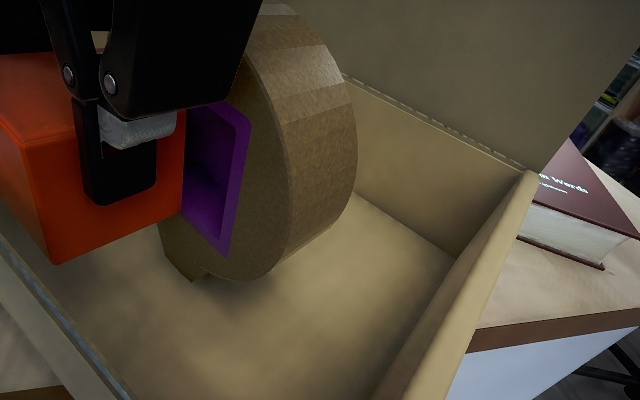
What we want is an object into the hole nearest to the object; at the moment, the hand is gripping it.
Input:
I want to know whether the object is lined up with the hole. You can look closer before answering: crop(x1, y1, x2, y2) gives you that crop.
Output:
crop(0, 0, 350, 350)
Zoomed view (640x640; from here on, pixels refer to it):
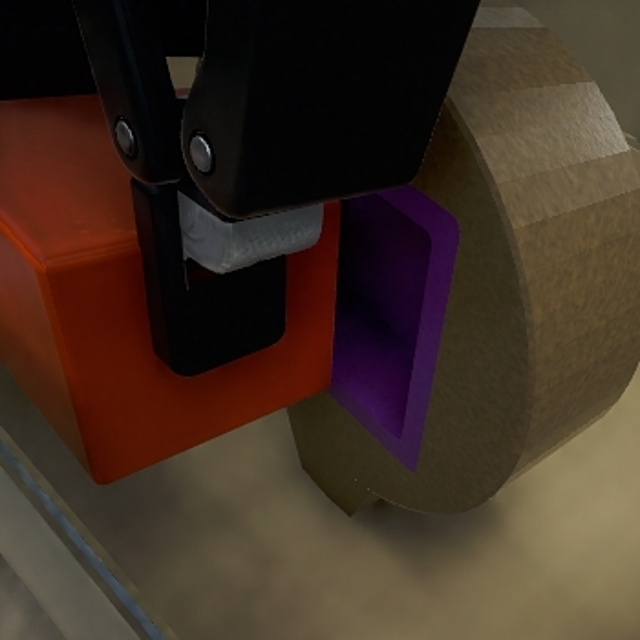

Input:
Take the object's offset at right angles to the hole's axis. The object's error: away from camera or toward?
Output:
Away from the camera.

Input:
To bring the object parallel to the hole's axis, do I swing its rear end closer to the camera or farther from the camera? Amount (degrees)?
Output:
0°

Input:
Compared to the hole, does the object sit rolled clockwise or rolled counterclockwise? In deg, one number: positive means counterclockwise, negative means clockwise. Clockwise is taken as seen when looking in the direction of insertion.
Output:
-1

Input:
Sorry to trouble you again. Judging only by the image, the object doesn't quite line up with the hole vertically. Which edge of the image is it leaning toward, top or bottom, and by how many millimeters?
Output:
Top, 11.9 mm

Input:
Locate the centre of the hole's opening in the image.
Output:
[333, 282]

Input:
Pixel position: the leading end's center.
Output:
[270, 243]

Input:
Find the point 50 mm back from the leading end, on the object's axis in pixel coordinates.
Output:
[8, 312]

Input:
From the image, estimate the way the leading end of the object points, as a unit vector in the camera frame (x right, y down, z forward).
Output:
[0.61, -0.37, 0.70]

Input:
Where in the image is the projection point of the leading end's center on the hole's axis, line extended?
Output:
[328, 284]

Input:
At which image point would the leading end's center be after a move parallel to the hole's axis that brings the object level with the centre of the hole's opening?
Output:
[275, 242]

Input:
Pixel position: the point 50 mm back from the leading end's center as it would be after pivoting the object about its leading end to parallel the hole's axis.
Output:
[7, 310]
